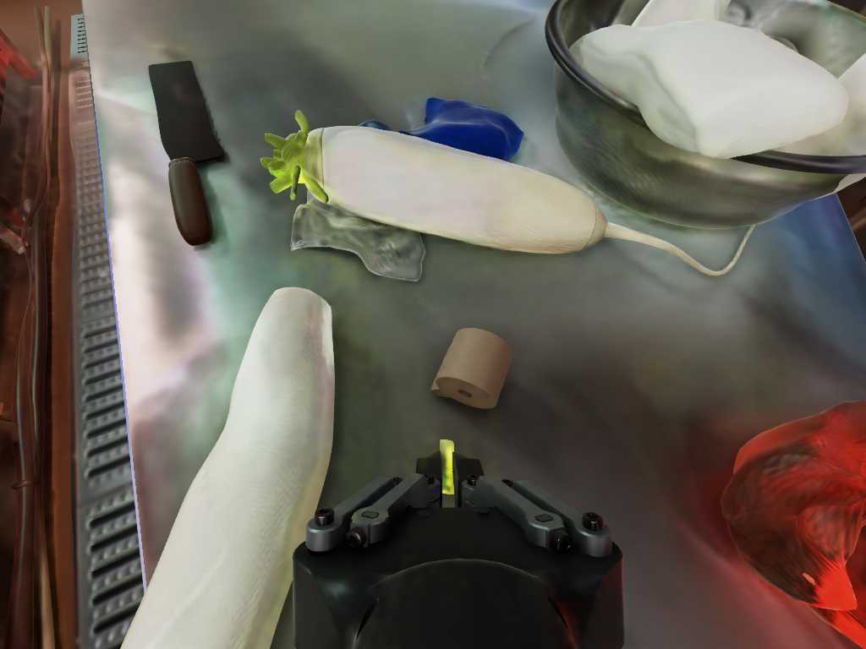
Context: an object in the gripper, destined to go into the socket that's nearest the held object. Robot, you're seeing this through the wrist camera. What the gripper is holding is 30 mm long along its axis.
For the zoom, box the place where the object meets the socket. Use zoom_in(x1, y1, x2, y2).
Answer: zoom_in(370, 380, 530, 540)
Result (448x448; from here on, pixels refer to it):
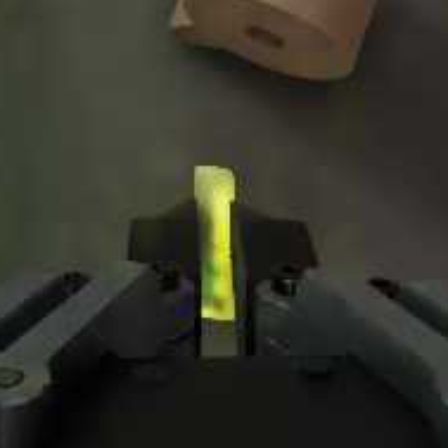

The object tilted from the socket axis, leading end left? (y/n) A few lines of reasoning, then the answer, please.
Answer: Leading end at [212, 166]
20 mm back along its center line: [213, 266]
If it were straight, that would be at [176, 258]
The difference has a component of 37.6 px right
At about 4.97 px/mm, that's 37.6 / 4.97 = 7.6 mm
Its rear end leans asin(7.6 / 20) = 22° that way, so its leading end points left
Final answer: Yes

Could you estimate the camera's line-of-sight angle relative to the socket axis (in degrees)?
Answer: 70°

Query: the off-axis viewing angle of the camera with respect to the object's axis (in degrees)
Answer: 78°

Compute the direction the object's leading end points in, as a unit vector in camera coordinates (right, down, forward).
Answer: [0.01, -0.87, 0.49]

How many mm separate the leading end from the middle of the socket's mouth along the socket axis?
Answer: 32.2 mm

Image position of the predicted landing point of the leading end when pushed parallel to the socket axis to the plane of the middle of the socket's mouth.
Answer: [265, 32]

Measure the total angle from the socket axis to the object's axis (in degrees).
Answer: 22°
